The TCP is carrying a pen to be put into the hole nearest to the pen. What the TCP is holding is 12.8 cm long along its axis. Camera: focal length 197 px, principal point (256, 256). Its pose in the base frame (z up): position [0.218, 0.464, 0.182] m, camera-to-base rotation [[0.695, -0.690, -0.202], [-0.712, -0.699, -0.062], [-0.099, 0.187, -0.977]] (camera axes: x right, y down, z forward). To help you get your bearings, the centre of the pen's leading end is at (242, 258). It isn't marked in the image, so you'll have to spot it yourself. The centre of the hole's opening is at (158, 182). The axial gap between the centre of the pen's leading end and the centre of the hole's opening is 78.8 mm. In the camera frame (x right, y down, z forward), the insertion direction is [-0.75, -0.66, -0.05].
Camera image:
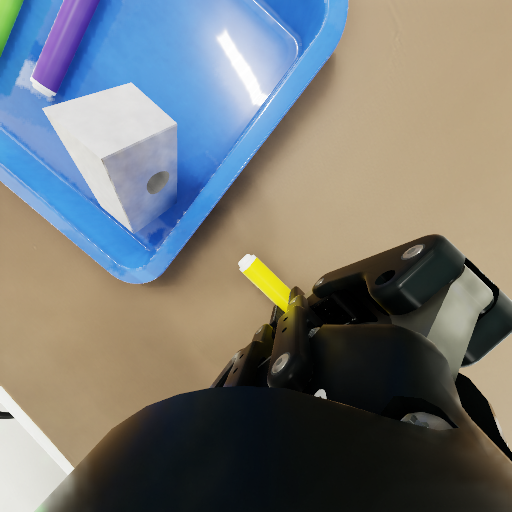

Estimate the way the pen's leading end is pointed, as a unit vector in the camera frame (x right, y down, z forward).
[-0.72, -0.69, -0.11]
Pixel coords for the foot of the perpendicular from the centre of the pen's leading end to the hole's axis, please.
(243, 257)
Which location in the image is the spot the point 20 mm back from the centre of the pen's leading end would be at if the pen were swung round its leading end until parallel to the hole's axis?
(263, 276)
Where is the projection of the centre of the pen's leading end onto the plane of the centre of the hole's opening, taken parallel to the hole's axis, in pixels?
(157, 185)
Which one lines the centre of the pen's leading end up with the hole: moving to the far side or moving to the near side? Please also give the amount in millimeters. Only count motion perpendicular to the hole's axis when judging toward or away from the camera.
Near side, 1.7 mm
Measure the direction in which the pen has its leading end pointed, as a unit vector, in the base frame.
[0.00, 1.00, 0.05]
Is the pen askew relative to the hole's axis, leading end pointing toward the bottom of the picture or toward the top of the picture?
Up
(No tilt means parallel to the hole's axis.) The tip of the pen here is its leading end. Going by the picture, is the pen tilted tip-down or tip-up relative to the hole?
tip-up
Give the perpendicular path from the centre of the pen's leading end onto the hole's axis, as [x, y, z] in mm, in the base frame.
[1.8, 0.1, 1.3]
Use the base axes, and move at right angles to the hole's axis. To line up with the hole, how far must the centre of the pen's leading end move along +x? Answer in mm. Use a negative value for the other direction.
1.8
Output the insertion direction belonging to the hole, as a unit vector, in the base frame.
[-0.06, 1.00, 0.00]
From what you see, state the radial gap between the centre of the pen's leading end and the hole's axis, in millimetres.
2.2 mm
